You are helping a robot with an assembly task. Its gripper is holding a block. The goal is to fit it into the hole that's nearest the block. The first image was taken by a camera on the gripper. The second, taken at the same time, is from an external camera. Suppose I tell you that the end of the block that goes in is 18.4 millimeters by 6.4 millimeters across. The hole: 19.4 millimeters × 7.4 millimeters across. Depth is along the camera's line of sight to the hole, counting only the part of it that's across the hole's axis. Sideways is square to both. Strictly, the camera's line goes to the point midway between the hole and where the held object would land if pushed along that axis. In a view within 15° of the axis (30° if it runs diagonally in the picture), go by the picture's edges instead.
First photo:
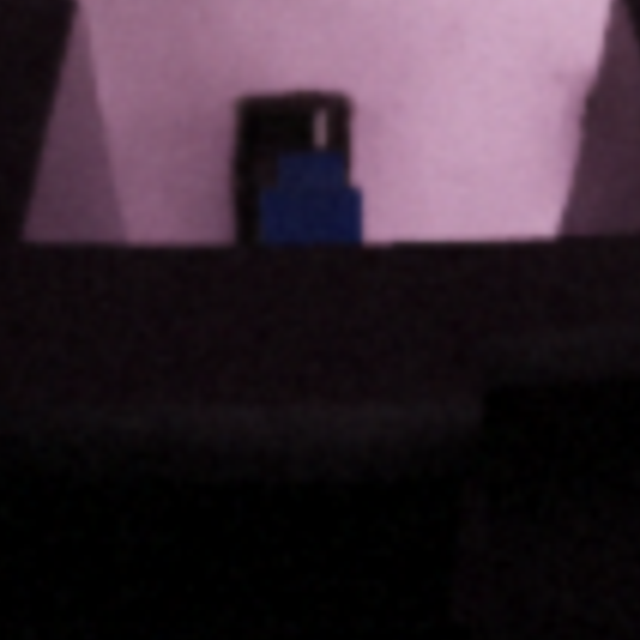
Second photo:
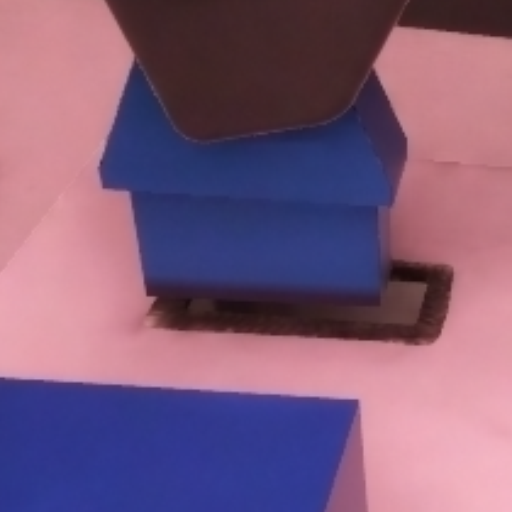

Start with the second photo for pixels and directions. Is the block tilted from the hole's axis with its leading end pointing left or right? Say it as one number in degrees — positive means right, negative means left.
-1
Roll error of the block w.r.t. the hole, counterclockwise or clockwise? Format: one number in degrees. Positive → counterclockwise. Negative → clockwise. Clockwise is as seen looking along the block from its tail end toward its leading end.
3
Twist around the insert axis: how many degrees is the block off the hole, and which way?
3°, counterclockwise
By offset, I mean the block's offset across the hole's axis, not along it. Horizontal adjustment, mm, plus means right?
2.8 mm
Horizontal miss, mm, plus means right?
-2.8 mm
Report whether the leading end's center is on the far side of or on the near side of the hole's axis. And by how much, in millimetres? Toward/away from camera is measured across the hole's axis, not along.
1.3 mm to the near side
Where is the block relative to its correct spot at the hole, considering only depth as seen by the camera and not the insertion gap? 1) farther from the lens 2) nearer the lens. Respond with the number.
2
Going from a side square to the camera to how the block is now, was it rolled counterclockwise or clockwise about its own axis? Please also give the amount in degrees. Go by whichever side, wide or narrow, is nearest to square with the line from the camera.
14° clockwise
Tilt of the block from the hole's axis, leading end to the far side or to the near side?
Near side
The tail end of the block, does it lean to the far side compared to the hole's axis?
Yes
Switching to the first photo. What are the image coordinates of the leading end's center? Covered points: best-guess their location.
x=313, y=225
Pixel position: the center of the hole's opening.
x=291, y=194
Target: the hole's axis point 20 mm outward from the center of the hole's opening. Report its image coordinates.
x=311, y=301
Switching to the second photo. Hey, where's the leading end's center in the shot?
x=274, y=281
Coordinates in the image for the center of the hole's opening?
x=311, y=292
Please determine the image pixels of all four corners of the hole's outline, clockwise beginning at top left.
x=207, y=259, x=430, y=276, x=417, y=326, x=180, y=309
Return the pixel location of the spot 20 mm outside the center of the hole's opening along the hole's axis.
x=290, y=88
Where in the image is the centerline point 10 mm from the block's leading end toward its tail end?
x=264, y=176
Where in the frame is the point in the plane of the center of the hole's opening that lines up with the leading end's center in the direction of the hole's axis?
x=277, y=304
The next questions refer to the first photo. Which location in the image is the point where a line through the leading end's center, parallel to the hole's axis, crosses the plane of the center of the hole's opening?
x=310, y=213
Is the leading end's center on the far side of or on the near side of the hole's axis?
Far side
